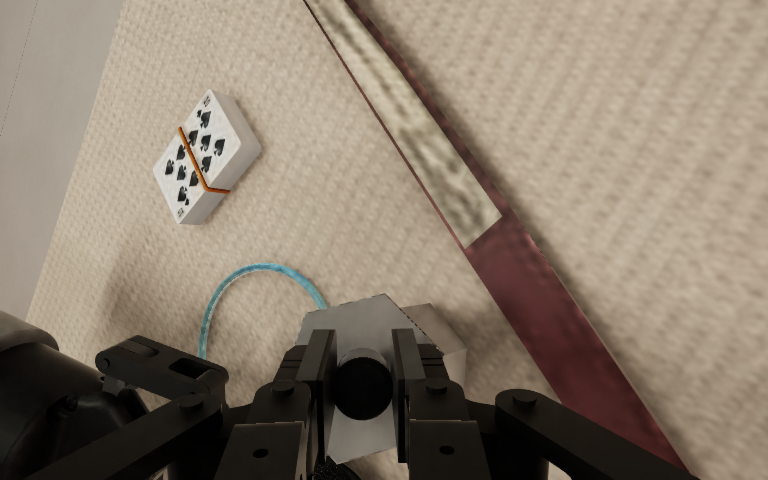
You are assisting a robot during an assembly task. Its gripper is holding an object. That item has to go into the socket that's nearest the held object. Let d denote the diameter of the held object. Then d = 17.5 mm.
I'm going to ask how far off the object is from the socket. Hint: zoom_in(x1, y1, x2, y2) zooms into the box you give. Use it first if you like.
zoom_in(300, 330, 410, 440)
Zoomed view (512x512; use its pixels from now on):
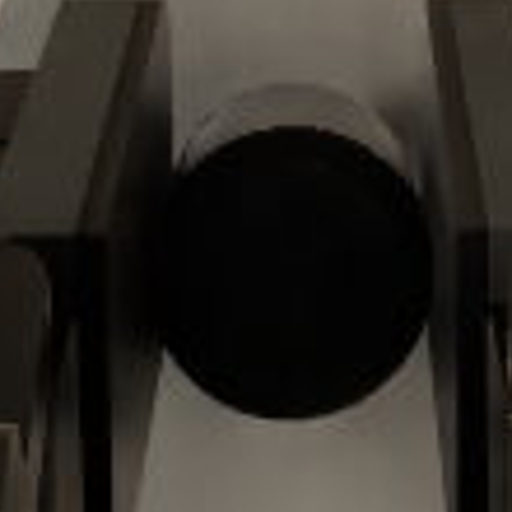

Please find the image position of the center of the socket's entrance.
[289, 206]

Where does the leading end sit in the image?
[293, 201]

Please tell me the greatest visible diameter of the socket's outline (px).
251 px

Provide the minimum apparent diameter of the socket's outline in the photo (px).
241 px

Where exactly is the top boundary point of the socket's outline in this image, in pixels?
[291, 82]

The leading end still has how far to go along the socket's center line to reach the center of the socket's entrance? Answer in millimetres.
Can't tell exactly when looking along the axis: probably 0 to 9 mm. A side view would settle it.

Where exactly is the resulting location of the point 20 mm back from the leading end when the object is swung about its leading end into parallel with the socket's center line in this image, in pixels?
[290, 189]

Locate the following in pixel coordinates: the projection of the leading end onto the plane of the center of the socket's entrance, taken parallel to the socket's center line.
[294, 204]

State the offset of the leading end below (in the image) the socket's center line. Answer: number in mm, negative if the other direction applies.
-0.2

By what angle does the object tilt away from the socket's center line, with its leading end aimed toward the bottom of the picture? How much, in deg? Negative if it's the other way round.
-10

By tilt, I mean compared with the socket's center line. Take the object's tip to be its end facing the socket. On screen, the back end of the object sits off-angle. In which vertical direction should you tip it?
Up

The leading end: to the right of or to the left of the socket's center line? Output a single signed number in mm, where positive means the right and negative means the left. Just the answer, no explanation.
+0.4

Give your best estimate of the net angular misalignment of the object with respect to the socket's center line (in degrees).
10°
